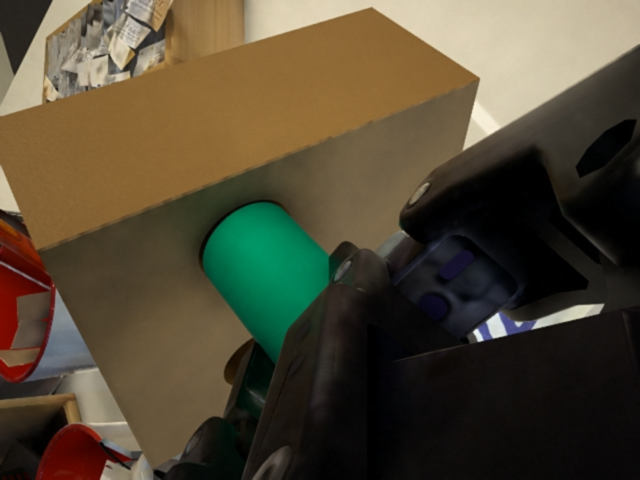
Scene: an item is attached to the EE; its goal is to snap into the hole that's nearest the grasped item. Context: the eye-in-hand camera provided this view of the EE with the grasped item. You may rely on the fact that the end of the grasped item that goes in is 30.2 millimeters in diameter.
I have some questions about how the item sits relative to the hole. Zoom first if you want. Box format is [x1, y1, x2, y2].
[170, 130, 400, 360]
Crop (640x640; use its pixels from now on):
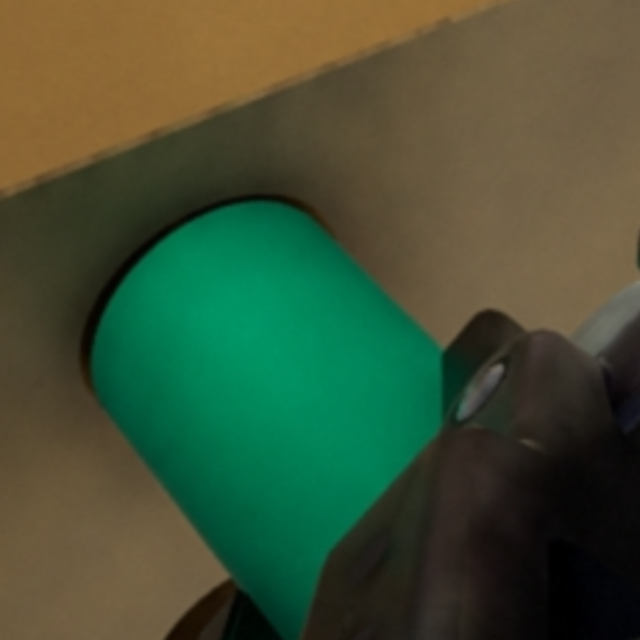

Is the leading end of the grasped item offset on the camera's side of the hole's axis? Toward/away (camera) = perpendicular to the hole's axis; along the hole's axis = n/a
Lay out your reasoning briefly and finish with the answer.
Leading end at x=214, y=319, hole at x=214, y=313
Gap along the axis ≈ 2.4 mm
Pushed straight in, it lands at x=204, y=305
Its miss has a component of 12.8 px towards the camera
Scale that way ≈ 5.88 px/mm
Offset = 12.8 / 5.88 = 2.2 mm
So: Yes

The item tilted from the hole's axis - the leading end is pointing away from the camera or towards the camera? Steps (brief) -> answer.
If it were straight, the item would be seen about 51° from end-on
It's seen about 50° from end-on
Its back end leans 51 - 50 = 1° towards the camera, so its leading end points away from the camera
So: Away

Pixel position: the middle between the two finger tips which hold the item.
x=422, y=546

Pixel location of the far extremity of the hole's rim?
x=266, y=382

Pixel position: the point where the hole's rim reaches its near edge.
x=154, y=233

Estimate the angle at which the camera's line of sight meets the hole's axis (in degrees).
51

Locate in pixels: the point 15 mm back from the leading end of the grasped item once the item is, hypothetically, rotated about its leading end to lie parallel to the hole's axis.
x=284, y=412

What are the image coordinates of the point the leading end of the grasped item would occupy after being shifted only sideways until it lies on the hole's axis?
x=225, y=327
